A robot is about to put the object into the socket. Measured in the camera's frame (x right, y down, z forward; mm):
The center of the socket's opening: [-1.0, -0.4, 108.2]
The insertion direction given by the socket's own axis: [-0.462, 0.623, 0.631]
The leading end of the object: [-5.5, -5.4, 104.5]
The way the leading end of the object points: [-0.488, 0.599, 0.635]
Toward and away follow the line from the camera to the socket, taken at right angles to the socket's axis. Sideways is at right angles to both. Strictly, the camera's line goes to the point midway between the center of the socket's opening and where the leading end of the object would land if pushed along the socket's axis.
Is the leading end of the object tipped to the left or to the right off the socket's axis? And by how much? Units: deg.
left, 2.0°
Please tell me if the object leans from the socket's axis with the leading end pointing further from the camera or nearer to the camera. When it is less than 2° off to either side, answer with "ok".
ok
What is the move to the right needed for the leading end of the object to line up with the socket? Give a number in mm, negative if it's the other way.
6.8
